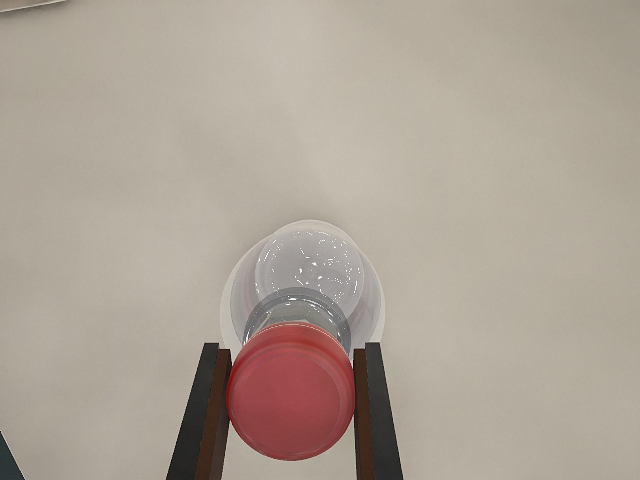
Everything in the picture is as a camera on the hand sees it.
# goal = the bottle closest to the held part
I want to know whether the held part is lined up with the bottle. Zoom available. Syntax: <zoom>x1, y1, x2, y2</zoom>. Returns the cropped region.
<zoom>160, 240, 360, 440</zoom>
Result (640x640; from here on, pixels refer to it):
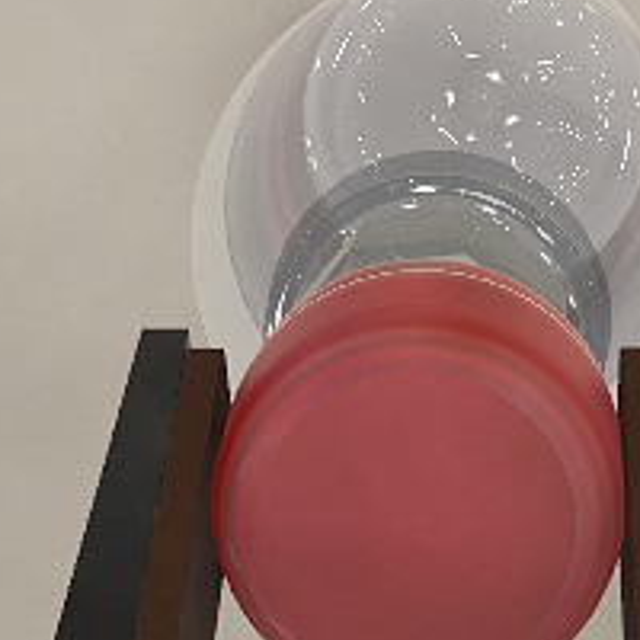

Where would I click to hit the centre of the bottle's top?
x=425, y=388

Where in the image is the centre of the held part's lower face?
x=426, y=441

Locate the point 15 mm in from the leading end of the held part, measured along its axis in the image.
x=417, y=510

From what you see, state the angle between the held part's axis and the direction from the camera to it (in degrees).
20 degrees

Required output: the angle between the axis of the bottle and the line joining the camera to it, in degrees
15 degrees

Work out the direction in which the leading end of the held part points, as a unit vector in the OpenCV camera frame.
[0.00, -0.14, 0.99]

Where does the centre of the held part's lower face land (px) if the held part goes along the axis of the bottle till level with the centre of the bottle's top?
x=428, y=426

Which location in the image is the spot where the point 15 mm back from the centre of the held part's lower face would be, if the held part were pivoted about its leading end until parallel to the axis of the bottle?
x=415, y=496

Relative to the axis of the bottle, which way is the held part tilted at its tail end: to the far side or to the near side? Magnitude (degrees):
far side, 4 degrees

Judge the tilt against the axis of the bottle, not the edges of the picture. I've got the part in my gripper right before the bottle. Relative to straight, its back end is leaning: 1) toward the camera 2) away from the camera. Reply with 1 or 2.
2

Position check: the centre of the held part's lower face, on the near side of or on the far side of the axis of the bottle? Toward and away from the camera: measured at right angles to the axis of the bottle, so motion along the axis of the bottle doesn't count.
far side

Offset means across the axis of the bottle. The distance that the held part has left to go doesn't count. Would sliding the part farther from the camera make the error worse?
Yes

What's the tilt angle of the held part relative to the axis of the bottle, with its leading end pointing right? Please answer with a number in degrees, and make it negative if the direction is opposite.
-1
